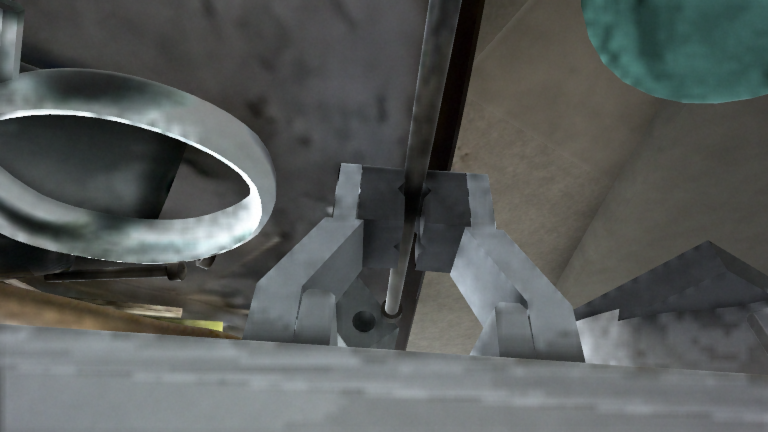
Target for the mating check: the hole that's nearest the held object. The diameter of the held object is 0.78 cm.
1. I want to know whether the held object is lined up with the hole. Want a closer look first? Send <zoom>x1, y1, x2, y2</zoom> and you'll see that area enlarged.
<zoom>330, 250, 460, 380</zoom>
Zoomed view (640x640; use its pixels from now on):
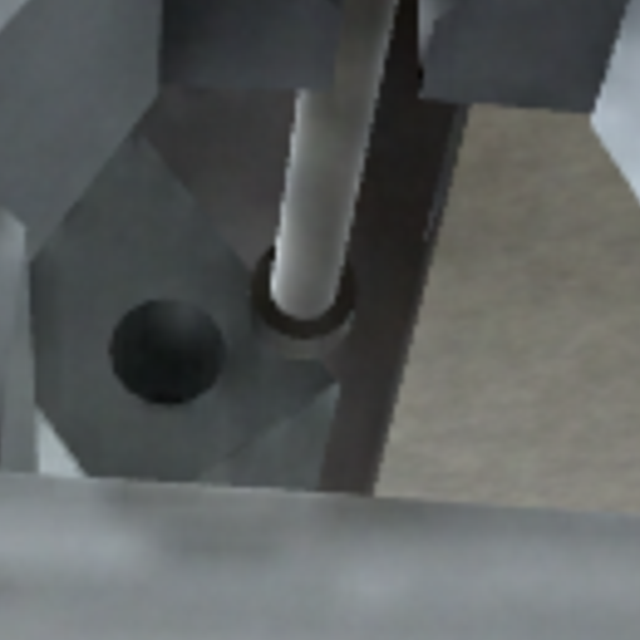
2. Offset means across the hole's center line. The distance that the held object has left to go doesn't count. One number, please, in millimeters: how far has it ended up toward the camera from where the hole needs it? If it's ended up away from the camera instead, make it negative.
-3.2 mm
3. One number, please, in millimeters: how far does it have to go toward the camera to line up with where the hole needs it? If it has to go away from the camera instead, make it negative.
+3.2 mm
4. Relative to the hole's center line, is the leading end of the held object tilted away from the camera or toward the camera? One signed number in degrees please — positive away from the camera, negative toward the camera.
7.1
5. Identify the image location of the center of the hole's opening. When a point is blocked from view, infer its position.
(167, 350)
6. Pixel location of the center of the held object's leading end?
(300, 308)
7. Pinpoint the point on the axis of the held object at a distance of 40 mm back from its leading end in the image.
(342, 65)
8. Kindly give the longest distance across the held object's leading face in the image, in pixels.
105 px
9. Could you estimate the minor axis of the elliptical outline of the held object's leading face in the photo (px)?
98 px
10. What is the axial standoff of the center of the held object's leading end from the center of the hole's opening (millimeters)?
3.4 mm
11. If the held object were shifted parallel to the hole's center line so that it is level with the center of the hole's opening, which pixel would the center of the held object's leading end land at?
(296, 330)
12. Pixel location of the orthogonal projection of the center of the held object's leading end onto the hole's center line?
(169, 329)
